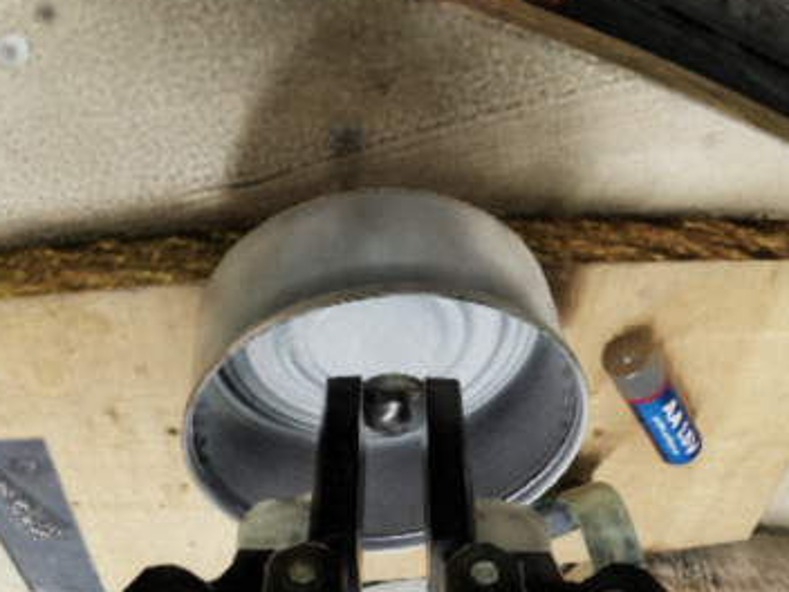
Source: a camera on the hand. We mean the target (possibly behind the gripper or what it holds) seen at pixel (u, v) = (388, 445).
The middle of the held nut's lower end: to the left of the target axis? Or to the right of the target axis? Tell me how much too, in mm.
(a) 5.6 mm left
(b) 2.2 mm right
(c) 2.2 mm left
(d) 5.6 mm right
b
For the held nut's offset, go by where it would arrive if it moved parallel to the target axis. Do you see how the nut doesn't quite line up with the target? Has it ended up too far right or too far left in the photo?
It's ended up too far right.
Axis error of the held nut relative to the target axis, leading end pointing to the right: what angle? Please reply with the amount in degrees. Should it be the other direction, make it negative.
+6.3
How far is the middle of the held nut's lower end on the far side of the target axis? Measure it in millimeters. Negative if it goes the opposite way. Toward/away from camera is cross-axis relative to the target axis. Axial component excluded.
-20.8
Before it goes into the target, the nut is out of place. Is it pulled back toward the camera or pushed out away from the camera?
Pulled back
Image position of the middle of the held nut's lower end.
[393, 399]
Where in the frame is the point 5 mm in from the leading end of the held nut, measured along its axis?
[393, 419]
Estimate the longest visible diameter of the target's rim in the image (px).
396 px
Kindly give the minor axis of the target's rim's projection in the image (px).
247 px
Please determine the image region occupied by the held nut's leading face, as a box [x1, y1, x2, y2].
[353, 371, 434, 424]
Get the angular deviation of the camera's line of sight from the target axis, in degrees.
53.1°
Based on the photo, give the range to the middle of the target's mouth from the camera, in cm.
17.7 cm
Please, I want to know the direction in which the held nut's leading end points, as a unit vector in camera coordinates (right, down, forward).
[-0.03, -0.77, 0.64]
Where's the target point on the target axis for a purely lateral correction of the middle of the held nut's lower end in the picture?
[391, 465]
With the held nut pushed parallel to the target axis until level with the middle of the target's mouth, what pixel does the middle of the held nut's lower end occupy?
[390, 378]
